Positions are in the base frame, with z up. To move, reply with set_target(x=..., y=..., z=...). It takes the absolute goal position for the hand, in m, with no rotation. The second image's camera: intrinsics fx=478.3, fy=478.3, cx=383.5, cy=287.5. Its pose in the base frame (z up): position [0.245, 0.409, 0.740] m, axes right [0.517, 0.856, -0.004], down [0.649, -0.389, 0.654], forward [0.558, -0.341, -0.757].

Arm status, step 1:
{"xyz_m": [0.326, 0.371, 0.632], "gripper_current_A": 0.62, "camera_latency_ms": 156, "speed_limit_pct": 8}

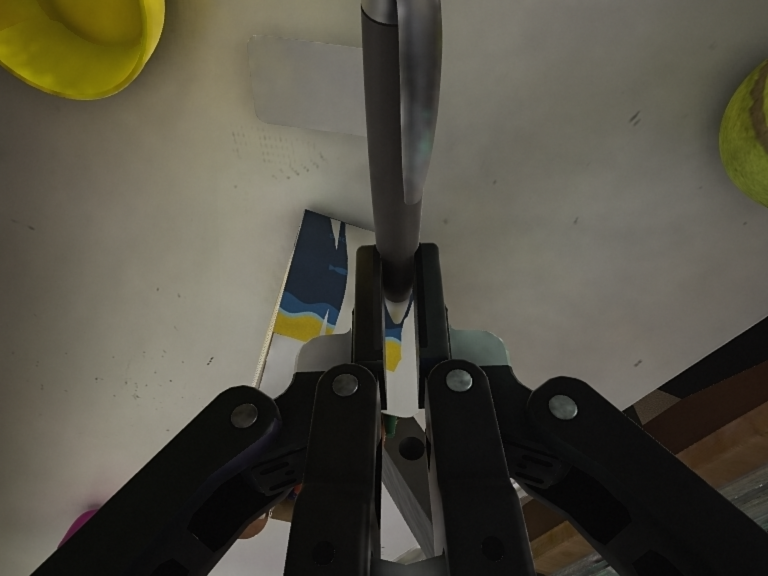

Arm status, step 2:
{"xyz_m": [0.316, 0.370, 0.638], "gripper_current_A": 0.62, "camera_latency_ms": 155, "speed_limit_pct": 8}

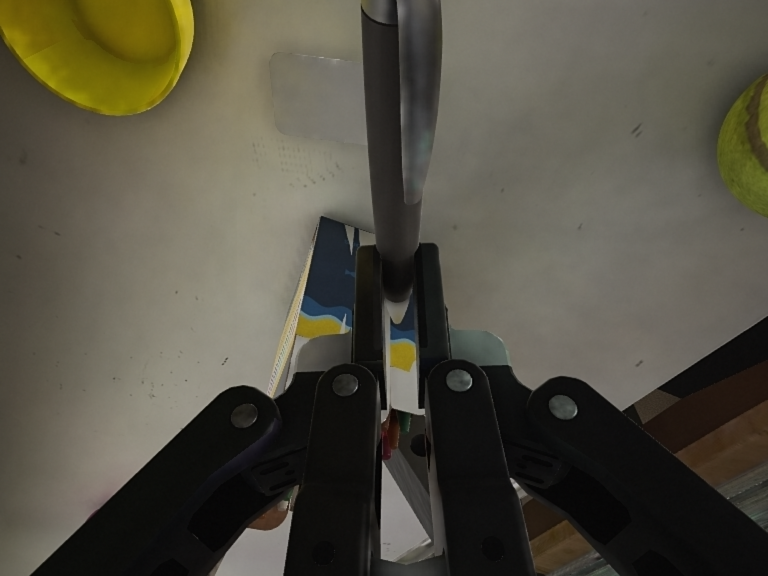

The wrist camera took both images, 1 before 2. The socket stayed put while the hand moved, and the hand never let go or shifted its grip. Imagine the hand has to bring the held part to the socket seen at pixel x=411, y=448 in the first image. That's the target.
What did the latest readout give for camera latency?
155 ms

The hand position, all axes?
[0.316, 0.370, 0.638]

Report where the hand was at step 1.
[0.326, 0.371, 0.632]
